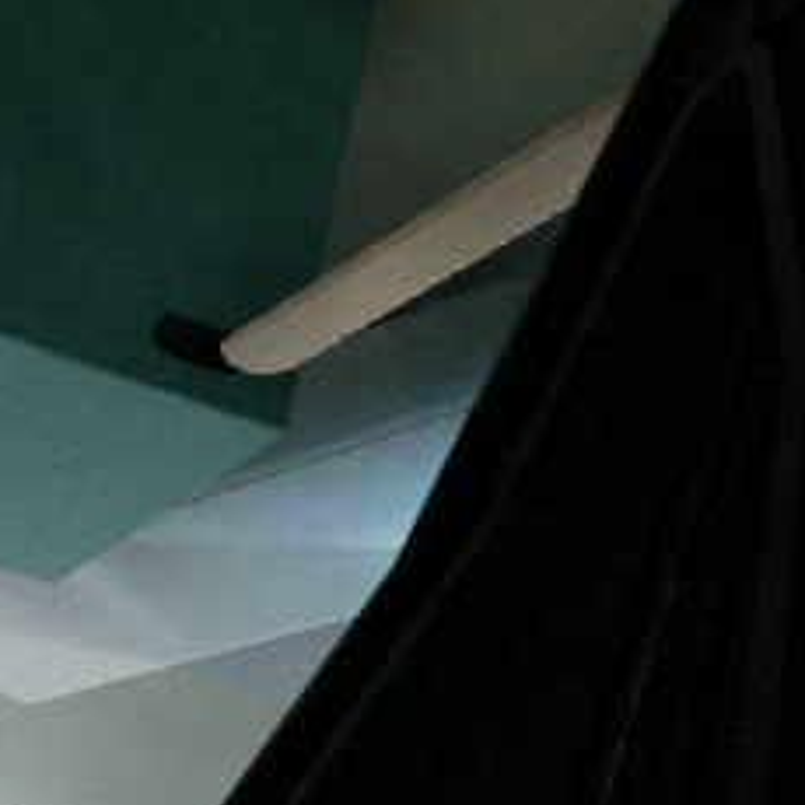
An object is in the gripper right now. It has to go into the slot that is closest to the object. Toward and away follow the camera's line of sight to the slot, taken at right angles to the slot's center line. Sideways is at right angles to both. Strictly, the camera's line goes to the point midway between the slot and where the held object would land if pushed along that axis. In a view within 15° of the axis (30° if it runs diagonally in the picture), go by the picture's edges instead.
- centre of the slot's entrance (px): [200, 344]
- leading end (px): [242, 363]
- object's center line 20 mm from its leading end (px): [368, 286]
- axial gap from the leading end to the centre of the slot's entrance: 9.1 mm
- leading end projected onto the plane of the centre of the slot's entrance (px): [190, 401]
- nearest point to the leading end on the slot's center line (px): [252, 304]

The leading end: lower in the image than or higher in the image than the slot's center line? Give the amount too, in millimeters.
lower, 3.3 mm

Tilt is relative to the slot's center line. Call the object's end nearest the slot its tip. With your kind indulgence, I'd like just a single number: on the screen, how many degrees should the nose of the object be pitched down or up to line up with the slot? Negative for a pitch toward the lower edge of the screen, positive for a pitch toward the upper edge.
-2°

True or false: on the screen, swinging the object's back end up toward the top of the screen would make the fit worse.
False

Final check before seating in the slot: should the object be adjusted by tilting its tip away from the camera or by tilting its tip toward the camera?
It should be adjusted by tilting its tip 4° toward the camera.

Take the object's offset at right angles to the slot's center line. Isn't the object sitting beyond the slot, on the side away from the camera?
No

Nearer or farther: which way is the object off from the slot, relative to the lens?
Nearer
